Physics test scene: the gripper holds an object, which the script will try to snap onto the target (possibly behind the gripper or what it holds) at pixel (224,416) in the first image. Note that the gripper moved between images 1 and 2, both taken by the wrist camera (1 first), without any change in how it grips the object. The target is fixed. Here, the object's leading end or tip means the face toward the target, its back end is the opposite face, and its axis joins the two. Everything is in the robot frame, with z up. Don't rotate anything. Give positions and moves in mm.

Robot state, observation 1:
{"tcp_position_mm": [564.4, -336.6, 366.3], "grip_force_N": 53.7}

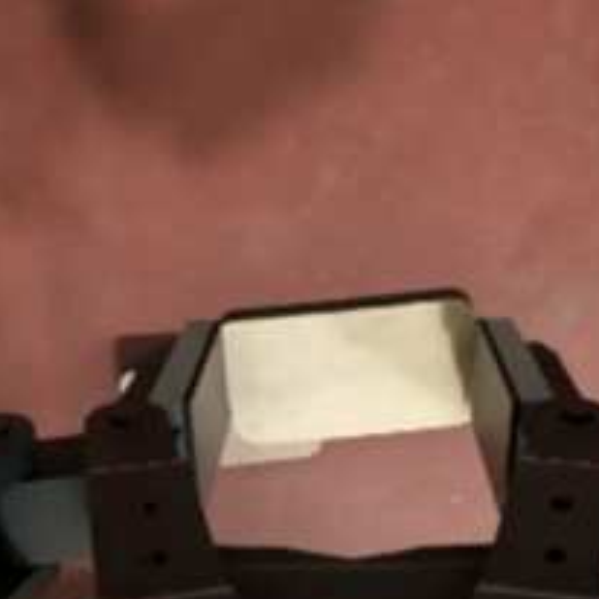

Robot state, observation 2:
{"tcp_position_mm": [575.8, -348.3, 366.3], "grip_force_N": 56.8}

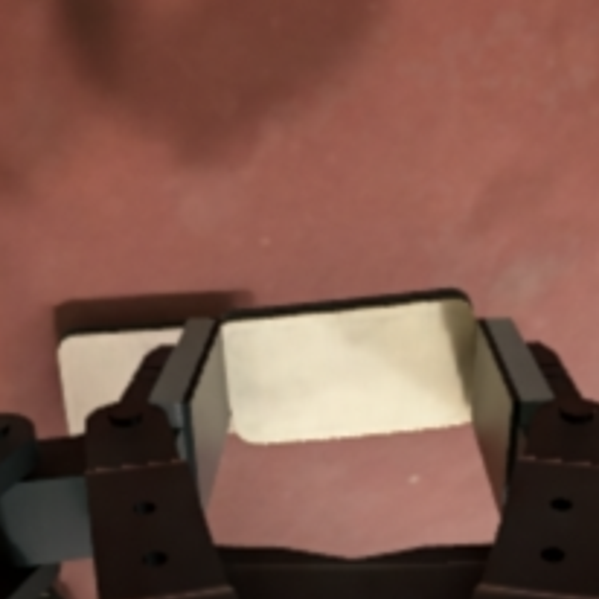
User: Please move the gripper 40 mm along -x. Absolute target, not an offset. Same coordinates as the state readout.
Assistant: [535.8, -348.3, 366.3]

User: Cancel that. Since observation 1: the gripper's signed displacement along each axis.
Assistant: [11.4, -11.7, 0.0]
